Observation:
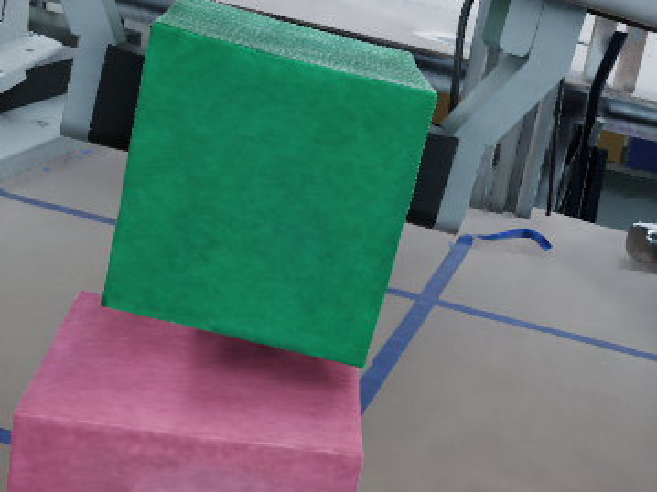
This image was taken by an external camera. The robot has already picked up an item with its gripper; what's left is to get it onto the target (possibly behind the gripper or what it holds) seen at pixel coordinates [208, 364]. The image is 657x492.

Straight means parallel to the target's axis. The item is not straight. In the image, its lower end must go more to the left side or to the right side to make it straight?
right
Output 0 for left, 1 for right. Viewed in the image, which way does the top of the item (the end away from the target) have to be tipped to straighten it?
0
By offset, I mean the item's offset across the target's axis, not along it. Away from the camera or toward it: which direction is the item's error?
Away from the camera.
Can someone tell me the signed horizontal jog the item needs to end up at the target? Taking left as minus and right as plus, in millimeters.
-4.2 mm
